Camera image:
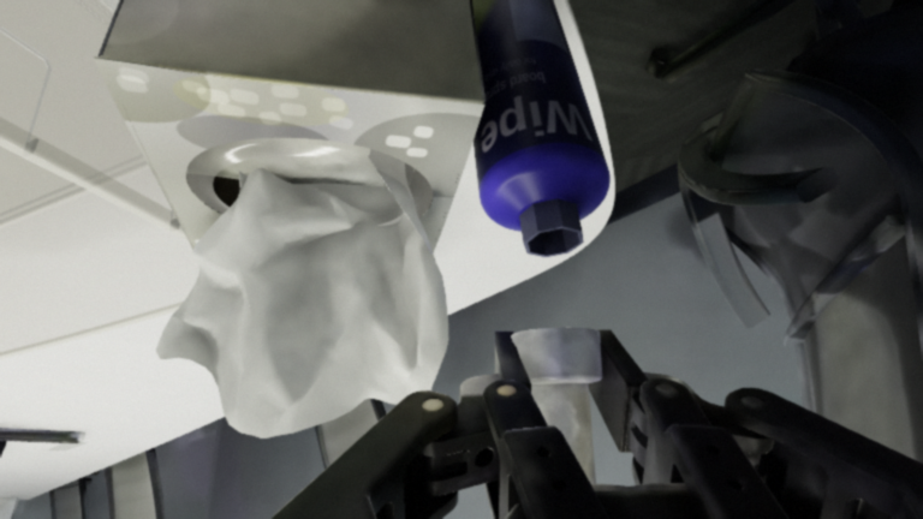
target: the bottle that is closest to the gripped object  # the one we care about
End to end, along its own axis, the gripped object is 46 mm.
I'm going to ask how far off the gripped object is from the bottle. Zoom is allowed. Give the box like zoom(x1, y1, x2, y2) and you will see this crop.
zoom(440, 120, 750, 430)
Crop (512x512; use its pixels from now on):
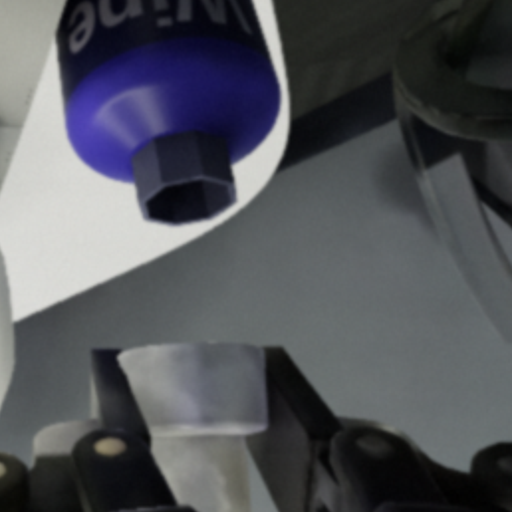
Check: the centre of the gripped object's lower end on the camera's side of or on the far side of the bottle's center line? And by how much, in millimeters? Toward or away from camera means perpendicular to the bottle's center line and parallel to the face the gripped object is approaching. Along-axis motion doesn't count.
7 mm to the camera's side
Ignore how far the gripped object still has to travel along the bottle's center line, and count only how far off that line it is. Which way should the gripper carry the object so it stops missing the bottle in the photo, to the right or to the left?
It should carry it to the right.
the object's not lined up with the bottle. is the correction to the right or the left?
to the right
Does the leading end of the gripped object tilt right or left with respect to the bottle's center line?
right
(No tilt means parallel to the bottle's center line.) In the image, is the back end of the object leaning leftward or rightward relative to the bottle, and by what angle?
Leftward, 6°
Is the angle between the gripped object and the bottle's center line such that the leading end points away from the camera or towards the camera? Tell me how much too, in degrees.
10° towards
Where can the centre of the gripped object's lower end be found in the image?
[189, 352]
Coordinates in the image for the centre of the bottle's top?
[188, 202]
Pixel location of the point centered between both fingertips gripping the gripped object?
[182, 389]
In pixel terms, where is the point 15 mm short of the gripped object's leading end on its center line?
[195, 431]
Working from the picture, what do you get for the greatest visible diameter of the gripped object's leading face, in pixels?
147
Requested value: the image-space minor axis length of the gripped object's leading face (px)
20
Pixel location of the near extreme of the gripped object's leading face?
[185, 342]
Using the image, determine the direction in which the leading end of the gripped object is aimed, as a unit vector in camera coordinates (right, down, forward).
[-0.02, -0.96, 0.28]
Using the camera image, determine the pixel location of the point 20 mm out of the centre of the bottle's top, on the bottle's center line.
[203, 284]
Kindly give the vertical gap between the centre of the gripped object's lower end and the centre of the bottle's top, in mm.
37
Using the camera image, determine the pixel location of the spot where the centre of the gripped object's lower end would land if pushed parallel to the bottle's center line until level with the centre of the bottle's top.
[162, 192]
